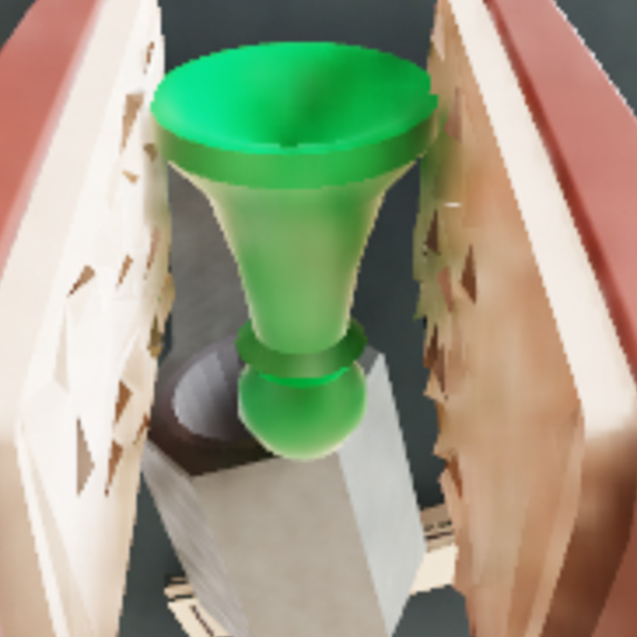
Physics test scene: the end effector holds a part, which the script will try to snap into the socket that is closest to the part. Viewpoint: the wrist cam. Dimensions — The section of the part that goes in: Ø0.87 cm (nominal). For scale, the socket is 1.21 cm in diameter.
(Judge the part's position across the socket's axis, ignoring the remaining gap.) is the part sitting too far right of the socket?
yes
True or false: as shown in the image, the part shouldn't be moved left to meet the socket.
False
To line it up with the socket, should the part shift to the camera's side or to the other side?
the other side
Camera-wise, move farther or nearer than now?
Farther
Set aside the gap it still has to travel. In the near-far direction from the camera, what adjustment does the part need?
Move it farther from the camera.
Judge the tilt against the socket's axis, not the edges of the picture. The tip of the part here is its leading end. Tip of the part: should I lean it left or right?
Right.
